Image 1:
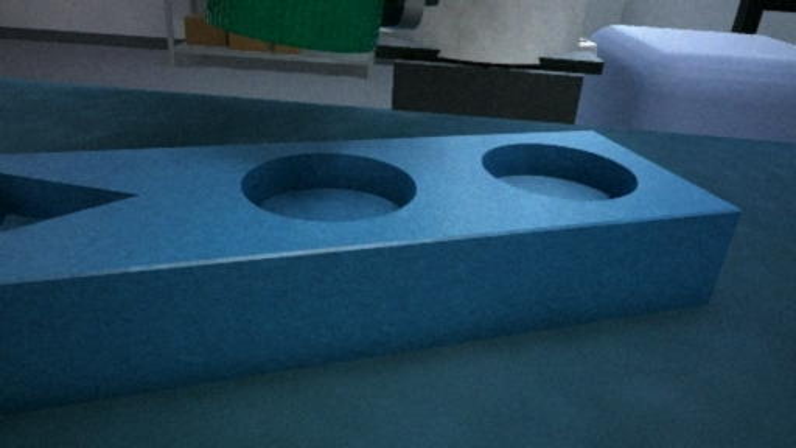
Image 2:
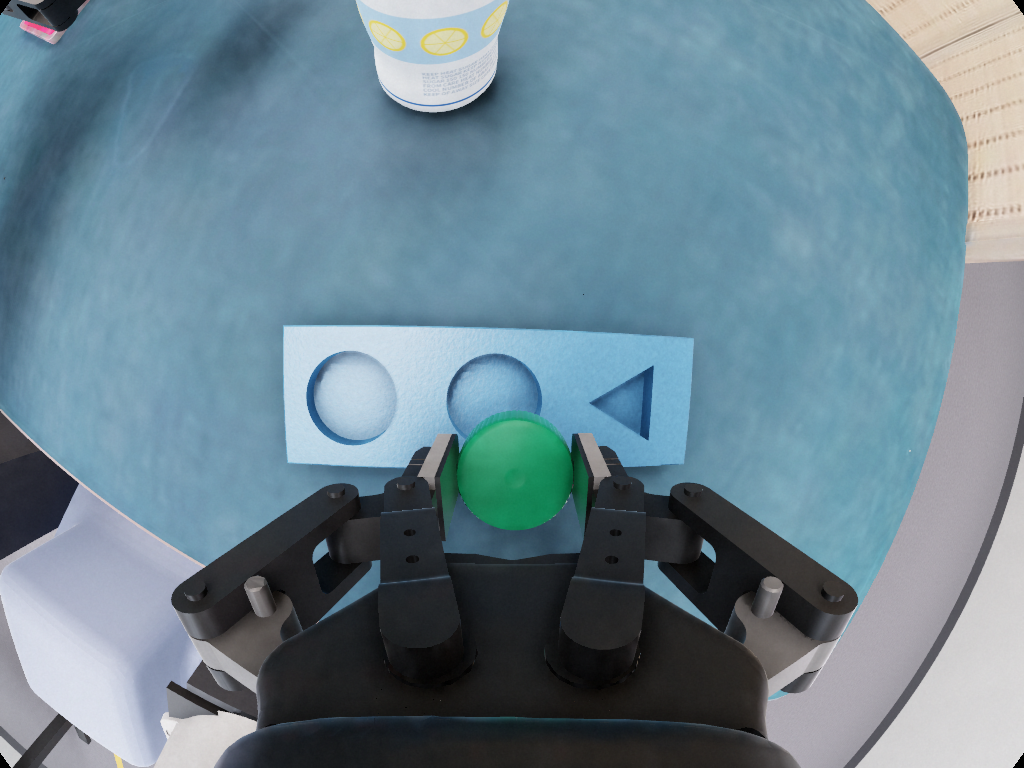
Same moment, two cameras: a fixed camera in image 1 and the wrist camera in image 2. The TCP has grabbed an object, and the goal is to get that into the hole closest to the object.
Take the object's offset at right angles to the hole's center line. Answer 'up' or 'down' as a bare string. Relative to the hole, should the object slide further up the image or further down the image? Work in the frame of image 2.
up
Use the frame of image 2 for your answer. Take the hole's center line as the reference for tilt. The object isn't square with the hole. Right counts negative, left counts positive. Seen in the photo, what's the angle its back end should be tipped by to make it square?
-7°
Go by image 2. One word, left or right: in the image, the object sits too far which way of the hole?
right
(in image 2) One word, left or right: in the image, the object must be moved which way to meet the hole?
left
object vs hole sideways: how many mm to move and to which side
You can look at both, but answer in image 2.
5 mm, left
